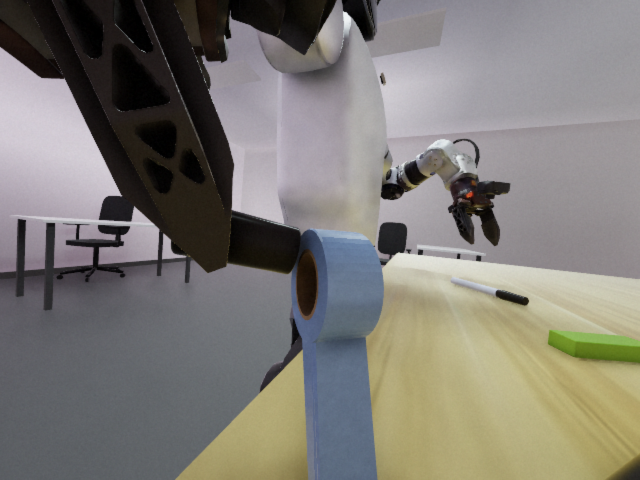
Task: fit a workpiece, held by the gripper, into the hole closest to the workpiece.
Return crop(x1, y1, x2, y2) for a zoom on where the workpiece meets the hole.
crop(200, 200, 380, 380)
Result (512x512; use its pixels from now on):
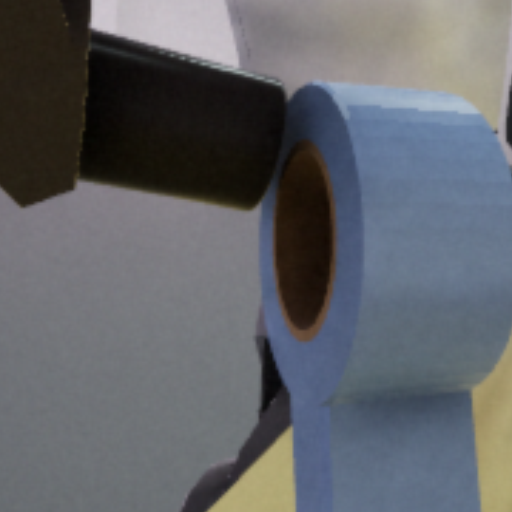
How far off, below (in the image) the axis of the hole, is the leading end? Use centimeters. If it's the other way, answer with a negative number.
-1.2
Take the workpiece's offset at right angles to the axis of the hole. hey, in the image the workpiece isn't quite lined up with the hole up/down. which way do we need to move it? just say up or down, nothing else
down
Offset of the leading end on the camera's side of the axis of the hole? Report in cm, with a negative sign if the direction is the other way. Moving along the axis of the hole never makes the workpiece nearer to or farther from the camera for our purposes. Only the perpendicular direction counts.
-0.8
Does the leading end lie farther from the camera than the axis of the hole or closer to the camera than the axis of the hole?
farther
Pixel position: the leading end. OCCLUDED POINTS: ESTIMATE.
(264, 144)
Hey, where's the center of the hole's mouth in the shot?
(300, 238)
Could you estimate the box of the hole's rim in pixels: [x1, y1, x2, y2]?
[275, 150, 332, 330]
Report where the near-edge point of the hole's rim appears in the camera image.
(332, 245)
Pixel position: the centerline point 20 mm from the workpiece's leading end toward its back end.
(110, 110)
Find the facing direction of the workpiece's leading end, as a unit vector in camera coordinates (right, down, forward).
[0.91, 0.23, 0.35]
